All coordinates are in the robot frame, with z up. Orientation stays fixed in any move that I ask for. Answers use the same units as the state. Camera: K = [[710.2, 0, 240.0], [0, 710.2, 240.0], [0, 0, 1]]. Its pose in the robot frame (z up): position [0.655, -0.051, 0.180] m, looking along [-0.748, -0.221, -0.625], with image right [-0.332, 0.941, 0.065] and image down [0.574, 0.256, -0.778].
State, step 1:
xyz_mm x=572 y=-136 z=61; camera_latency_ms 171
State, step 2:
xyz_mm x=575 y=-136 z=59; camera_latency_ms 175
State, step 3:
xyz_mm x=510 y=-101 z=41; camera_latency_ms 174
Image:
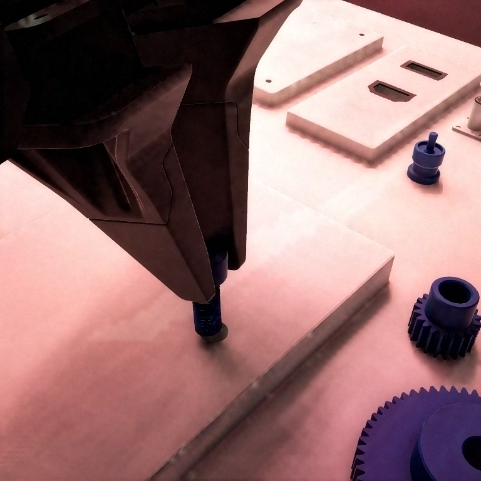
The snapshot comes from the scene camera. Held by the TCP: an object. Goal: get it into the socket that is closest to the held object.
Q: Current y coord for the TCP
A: -101
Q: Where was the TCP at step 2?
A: x=575 y=-136 z=59
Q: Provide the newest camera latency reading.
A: 174 ms
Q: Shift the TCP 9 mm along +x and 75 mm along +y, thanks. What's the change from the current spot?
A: x=9 y=75 z=0
